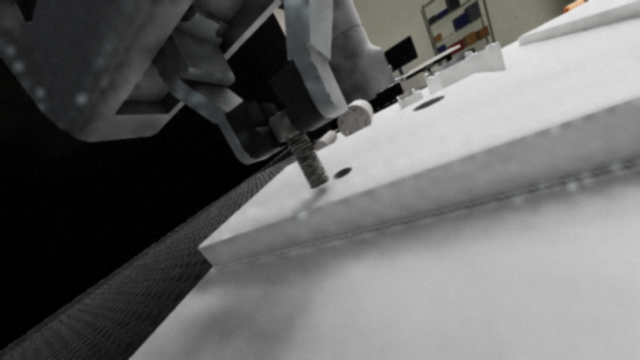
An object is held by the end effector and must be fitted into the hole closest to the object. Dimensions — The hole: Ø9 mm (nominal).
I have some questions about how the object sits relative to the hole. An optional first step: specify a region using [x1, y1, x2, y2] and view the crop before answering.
[240, 80, 410, 250]
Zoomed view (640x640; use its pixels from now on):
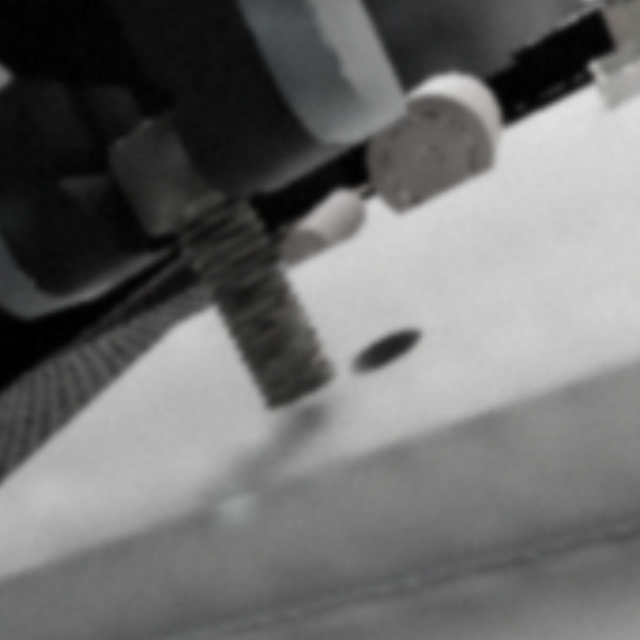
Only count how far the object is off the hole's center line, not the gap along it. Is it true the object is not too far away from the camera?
Yes
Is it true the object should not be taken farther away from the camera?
No
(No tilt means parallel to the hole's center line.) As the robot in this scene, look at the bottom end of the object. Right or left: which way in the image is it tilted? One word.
left
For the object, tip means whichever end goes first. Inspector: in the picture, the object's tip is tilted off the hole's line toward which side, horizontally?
Left
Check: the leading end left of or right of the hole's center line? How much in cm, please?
left, 0.93 cm
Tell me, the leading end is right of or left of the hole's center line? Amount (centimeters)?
left, 0.93 cm
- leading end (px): (302, 391)
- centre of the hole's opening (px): (382, 351)
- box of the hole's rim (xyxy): [345, 329, 420, 374]
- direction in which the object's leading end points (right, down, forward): [0.46, 0.88, 0.12]
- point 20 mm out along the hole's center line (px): (292, 185)
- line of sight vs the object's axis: 82 deg
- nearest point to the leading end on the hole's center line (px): (372, 332)
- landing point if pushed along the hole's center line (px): (314, 411)
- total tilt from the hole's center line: 9 deg
